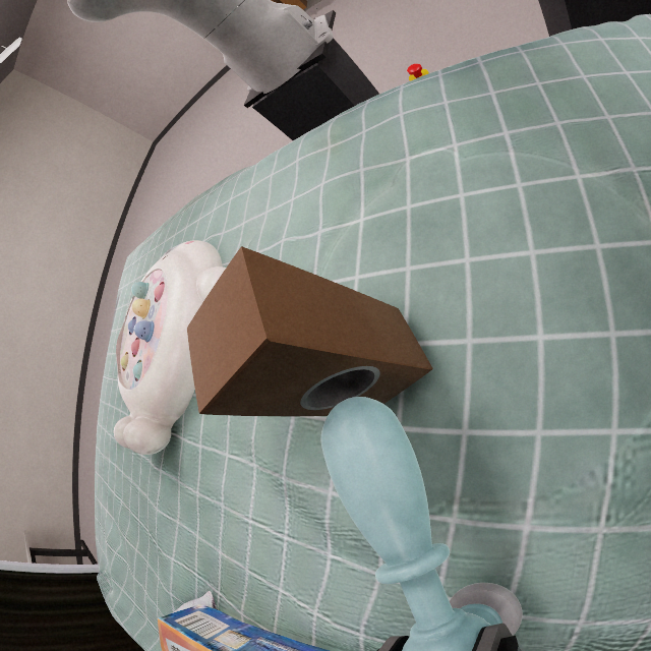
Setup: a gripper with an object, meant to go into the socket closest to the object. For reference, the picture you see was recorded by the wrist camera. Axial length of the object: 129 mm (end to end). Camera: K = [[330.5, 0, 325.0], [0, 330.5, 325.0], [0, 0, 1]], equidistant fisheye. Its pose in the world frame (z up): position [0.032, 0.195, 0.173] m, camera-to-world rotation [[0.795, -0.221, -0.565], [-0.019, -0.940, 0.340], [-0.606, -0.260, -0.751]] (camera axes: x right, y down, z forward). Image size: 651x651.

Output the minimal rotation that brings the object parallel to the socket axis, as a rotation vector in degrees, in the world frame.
[0, 0, 1]
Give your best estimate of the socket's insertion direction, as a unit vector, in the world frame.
[-0.40, 0.92, 0.00]
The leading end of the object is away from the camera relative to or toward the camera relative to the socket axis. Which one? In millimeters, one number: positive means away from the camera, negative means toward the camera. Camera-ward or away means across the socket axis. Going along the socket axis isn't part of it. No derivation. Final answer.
-14.7
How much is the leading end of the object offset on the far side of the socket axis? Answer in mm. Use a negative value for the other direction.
-14.7
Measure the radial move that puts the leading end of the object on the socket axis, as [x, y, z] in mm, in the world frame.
[-6.9, -3.0, -12.6]
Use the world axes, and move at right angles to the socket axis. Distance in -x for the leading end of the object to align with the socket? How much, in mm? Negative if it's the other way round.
6.9
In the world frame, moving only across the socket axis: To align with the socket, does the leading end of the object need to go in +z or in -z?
-z
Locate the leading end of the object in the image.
(346, 401)
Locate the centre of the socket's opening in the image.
(340, 389)
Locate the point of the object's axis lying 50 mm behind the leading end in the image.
(395, 522)
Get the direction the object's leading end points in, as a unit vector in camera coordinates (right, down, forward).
[-0.32, -0.78, 0.53]
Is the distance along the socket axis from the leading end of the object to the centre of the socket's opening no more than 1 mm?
No
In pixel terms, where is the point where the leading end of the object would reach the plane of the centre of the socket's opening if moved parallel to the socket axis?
(336, 377)
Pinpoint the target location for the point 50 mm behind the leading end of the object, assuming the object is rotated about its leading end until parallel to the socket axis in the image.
(397, 522)
